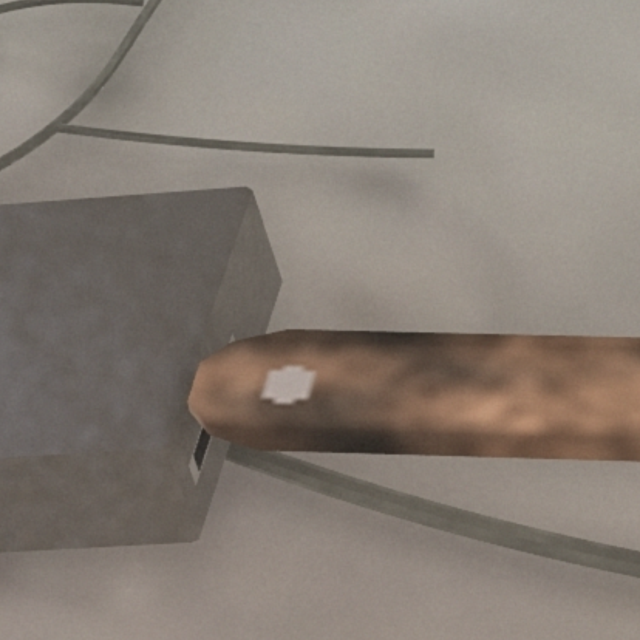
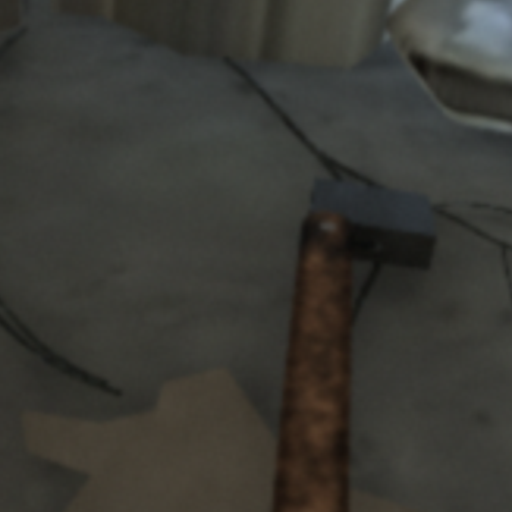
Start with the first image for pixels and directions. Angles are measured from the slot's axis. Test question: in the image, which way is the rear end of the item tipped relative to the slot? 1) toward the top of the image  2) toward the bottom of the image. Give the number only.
2

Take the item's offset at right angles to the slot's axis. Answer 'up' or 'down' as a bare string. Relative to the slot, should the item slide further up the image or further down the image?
down

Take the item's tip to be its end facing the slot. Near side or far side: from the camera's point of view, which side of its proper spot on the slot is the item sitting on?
Near side

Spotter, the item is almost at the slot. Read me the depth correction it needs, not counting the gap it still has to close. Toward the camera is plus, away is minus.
-9.8 mm

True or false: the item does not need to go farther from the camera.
False

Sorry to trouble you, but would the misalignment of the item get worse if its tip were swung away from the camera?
No

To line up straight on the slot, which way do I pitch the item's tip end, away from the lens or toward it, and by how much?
Away from the lens, 4.0°
